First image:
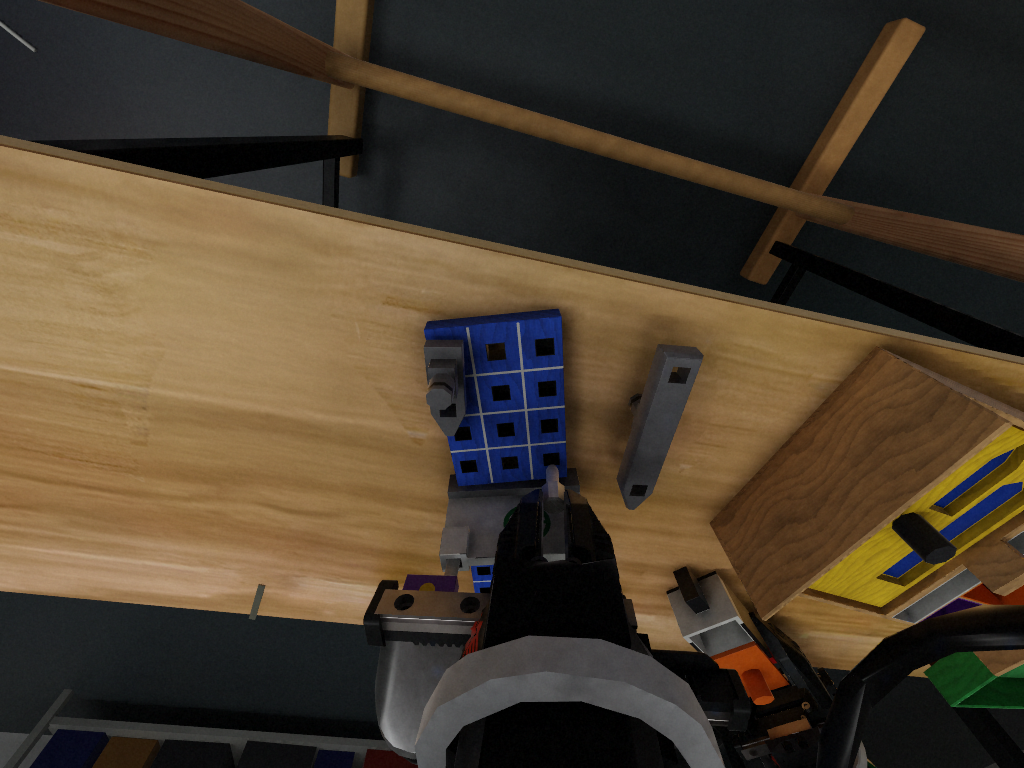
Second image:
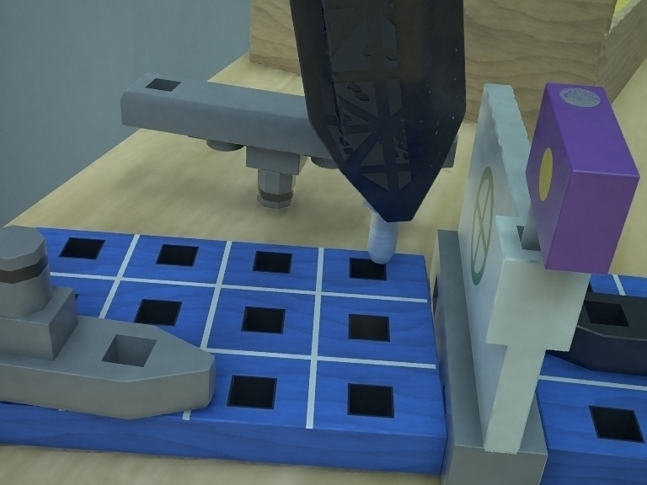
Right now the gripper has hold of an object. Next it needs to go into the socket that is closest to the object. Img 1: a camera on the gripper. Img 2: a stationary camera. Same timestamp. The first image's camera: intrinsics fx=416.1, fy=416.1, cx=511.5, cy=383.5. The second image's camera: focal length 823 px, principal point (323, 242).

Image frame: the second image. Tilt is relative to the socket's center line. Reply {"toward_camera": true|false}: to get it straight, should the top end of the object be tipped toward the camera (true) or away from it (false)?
{"toward_camera": false}

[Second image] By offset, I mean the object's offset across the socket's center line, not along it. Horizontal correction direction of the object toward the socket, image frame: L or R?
L

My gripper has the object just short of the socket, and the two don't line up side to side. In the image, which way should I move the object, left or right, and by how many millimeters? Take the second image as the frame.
Left, 2.5 mm

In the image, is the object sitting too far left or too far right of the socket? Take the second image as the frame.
Right
